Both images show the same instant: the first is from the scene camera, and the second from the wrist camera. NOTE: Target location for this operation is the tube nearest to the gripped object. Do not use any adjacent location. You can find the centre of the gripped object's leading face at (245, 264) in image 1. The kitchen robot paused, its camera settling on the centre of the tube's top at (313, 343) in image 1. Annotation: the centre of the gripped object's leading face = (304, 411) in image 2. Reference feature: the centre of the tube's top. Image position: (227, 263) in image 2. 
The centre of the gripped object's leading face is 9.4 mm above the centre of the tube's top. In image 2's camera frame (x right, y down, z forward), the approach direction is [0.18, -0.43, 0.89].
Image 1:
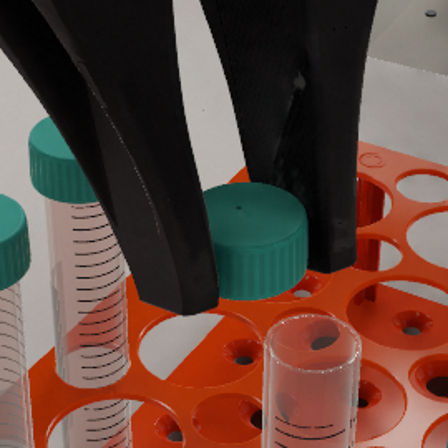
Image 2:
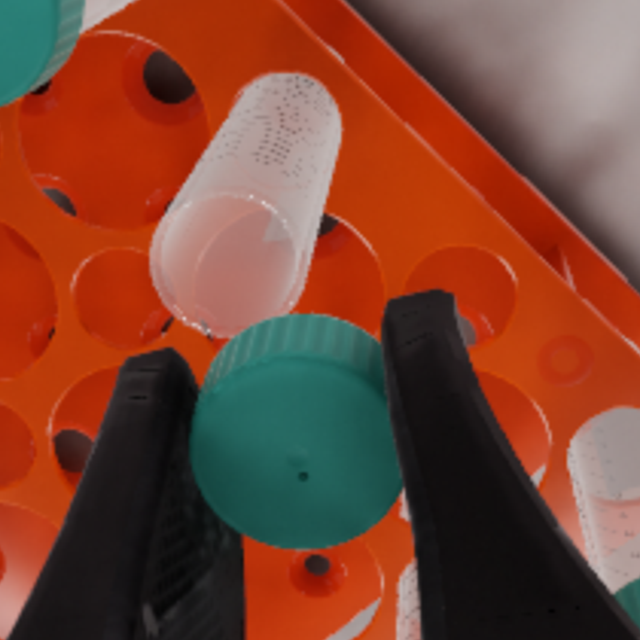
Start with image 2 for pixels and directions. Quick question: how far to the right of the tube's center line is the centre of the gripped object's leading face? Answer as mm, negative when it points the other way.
+12.1
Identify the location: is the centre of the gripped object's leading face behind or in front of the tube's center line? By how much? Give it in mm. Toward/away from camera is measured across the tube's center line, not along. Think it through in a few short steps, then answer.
Image 2: leading end at (304, 411), tube at (227, 263)
Image 1: leading end at (245, 264), tube at (313, 343)
Let g be the gap along the axis, d the offset away from image 2's camera, and s the offset to the right in image 2
s ≈ 12.1 mm
In image 2 it looks 10.4 mm out along the axis: 0.33 g + 0.94 d - 0.13 s = 10.4
In image 1 it looks 12.9 mm out along the axis: 0.78 g + 0.63 d - 0.03 s = 12.9
Solving: g = 9.4 mm, d = 9.4 mm
Answer: Behind, 9.4 mm
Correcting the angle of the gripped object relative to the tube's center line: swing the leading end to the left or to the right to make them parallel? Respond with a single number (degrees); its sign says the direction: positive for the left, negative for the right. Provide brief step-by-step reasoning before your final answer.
Leading end at (304, 411)
10 mm back along its center line: (297, 455)
If it were straight, that would be at (296, 453)
The difference has a component of 2.0 px to the right
At about 10.59 px/mm, that's 2.0 / 10.59 = 0.2 mm
Its tail end leans asin(0.2 / 10) = 1° that way, so its leading end points to the left
Answer: -1
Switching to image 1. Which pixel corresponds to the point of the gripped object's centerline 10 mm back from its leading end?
(245, 216)
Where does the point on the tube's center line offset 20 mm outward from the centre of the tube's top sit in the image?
(318, 248)
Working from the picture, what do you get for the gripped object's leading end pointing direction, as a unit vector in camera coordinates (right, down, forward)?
[-0.01, 0.83, 0.55]
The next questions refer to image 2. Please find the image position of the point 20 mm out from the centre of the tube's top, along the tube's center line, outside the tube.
(198, 329)
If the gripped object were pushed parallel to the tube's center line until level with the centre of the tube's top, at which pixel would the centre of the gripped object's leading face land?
(311, 376)
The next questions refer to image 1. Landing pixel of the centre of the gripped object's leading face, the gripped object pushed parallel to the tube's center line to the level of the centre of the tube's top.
(244, 307)
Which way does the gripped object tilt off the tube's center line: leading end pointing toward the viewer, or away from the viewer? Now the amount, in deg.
0 degrees
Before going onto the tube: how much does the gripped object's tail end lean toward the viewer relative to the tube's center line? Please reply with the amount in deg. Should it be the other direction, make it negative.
0
